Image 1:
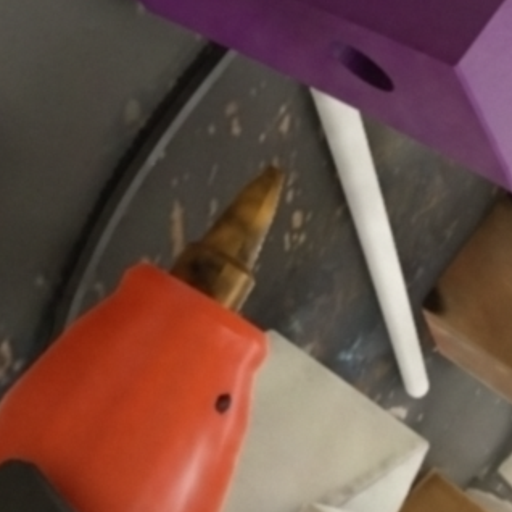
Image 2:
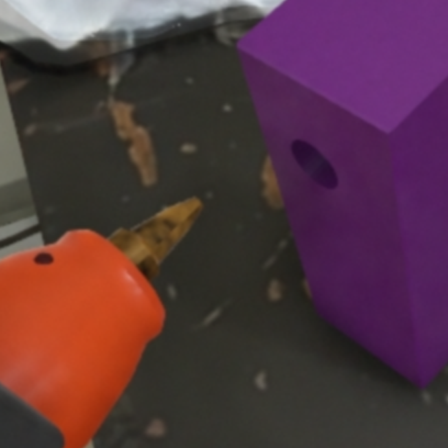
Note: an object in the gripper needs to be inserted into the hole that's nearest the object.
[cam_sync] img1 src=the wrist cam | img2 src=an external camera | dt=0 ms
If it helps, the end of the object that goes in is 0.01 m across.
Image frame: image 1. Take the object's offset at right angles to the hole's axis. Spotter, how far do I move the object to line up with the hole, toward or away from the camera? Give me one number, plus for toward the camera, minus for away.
-9.1 mm
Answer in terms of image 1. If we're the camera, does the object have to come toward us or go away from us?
away from us
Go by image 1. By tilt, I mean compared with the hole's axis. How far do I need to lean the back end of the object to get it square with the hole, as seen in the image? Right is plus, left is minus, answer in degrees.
-6°
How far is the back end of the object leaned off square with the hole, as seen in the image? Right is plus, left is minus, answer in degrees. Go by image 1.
6°
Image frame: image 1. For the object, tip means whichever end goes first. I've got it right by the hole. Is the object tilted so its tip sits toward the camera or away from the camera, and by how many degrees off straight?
Tip away from the camera, 3°
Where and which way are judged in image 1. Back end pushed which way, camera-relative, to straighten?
Away from the camera.
